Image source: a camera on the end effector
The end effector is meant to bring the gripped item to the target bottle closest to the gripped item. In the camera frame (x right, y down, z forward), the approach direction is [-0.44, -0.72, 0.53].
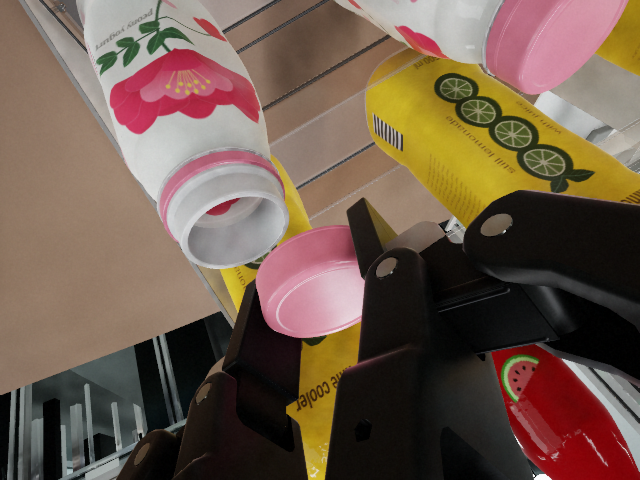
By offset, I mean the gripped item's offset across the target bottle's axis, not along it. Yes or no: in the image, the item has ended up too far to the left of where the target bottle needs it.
No
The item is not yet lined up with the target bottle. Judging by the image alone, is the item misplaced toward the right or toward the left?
Toward the right
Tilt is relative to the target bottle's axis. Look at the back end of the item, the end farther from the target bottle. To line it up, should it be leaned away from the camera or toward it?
Away
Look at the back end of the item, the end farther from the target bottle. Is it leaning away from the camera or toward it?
Toward it
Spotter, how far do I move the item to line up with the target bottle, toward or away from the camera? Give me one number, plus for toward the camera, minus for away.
+9.8 mm
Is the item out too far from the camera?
Yes
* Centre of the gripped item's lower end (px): (320, 271)
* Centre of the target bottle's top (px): (239, 234)
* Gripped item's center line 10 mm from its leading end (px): (329, 297)
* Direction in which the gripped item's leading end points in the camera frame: [-0.28, -0.71, 0.65]
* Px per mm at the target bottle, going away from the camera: 2.0
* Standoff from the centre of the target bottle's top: 19.7 mm
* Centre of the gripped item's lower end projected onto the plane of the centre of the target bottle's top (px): (295, 227)
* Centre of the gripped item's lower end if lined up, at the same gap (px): (261, 284)
